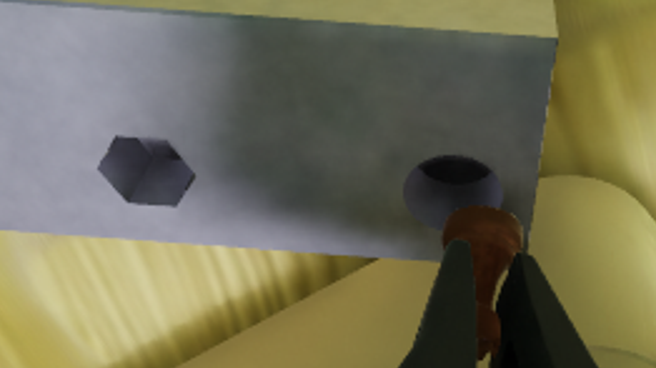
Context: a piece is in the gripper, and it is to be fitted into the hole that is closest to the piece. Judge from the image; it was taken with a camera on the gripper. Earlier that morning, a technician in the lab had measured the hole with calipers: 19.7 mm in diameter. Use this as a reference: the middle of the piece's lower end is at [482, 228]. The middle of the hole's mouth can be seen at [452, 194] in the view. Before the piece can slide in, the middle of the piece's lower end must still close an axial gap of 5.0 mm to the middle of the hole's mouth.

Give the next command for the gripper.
Tilt the piece's tail end 3 degrees right and 12 degrees toward the camera, pivoting on its leading end. Move the piece 6 mm left and 4 mm toward the camera. Then guide it straight in.
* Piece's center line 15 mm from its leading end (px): [477, 298]
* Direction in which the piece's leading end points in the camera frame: [0.09, -0.67, 0.74]
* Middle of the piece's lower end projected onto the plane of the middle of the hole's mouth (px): [483, 211]
